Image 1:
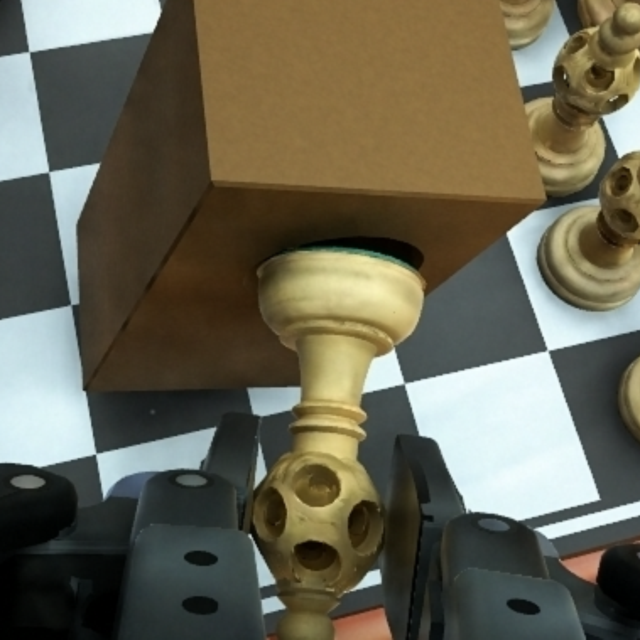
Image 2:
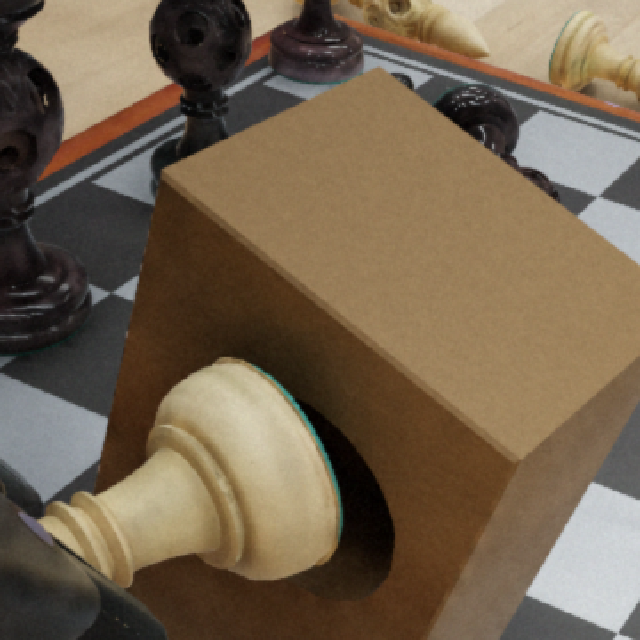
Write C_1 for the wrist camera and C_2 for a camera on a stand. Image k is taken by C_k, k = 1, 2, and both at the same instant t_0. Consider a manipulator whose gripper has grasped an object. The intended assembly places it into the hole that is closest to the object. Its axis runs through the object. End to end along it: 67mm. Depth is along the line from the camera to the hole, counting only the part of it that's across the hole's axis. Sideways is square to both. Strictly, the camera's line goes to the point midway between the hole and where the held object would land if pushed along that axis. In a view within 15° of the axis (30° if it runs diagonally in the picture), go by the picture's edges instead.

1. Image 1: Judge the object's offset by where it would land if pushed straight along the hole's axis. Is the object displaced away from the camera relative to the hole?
No

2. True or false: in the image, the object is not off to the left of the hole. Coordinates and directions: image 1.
True

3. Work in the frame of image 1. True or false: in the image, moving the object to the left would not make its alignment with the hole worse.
True

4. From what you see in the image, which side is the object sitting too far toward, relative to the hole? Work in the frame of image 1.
The right

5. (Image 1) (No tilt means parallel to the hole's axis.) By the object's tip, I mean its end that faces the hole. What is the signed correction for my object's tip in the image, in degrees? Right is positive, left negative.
-13°

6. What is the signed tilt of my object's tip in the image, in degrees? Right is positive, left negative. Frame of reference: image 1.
13°

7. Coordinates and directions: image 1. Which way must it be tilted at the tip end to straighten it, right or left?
left
